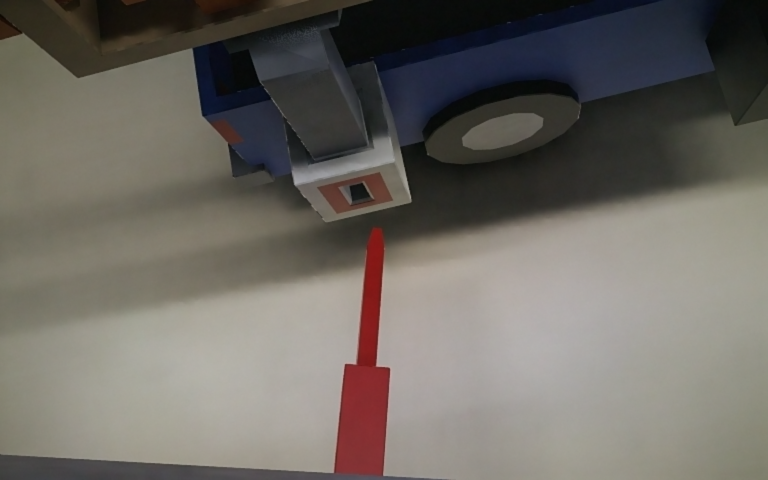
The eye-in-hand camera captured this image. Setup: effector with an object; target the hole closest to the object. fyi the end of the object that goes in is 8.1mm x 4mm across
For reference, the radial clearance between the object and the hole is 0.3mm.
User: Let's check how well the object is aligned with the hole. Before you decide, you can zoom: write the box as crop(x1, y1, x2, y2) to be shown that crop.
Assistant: crop(250, 160, 480, 390)
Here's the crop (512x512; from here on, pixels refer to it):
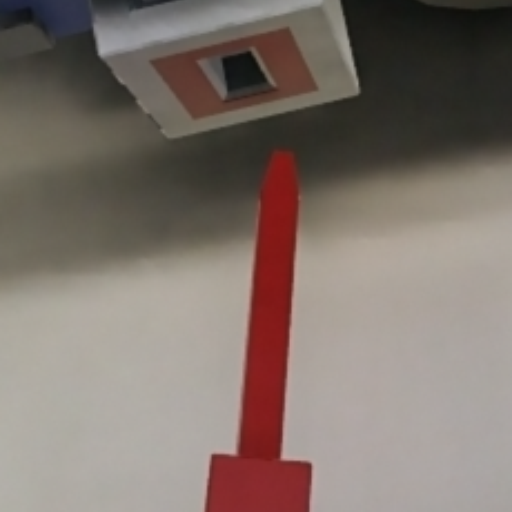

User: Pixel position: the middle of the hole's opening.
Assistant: [237, 74]

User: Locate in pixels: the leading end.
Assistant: [281, 163]

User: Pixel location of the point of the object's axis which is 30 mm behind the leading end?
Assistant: [258, 434]

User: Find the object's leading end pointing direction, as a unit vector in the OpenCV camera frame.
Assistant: [0.07, -0.88, 0.48]

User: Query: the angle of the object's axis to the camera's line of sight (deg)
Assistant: 61°

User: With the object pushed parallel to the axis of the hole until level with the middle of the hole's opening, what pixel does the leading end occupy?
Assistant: [267, 91]

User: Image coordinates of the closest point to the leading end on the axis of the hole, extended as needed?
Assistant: [252, 149]

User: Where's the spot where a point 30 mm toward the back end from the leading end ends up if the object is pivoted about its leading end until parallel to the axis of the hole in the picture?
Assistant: [336, 446]

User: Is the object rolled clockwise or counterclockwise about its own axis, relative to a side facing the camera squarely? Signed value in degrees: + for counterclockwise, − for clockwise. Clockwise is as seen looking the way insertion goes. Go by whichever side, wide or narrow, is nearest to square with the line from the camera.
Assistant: -2

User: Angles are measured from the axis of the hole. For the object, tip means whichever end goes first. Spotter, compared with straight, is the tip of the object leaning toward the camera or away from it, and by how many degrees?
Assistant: Away from the camera, 14°

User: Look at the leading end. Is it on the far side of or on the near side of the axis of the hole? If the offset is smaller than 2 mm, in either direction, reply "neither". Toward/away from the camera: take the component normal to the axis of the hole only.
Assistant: Far side

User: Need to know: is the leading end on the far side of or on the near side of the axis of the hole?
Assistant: Far side

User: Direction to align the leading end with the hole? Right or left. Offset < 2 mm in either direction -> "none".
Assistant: Left

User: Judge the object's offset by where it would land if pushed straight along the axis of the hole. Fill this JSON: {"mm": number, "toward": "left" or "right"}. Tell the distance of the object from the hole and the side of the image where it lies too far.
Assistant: {"mm": 3, "toward": "right"}

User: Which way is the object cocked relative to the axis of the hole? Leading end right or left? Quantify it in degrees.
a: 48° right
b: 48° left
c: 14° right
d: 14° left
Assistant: c

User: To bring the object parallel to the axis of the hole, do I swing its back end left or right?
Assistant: Right

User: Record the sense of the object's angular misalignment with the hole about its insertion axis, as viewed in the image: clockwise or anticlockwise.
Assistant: clockwise

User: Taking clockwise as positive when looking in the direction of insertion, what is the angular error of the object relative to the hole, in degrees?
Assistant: 14°

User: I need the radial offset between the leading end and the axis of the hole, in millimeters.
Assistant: 8 mm
